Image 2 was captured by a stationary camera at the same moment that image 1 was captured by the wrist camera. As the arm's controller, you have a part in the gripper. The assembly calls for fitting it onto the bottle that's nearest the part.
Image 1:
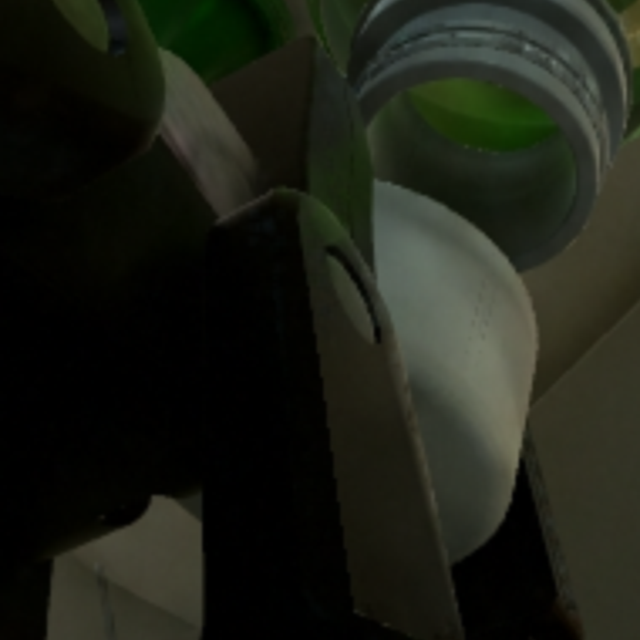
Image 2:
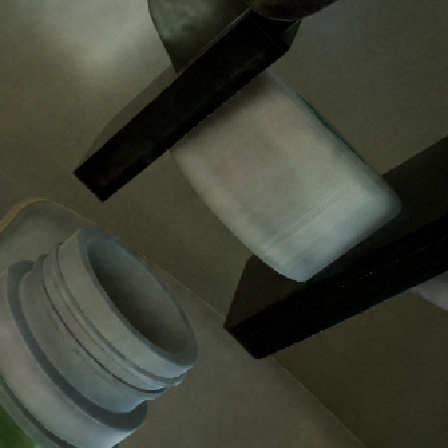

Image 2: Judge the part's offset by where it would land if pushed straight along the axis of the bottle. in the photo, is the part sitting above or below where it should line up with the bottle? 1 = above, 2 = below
1
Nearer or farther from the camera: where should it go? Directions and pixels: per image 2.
nearer
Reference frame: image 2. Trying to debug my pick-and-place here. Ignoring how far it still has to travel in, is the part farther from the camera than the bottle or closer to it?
Farther
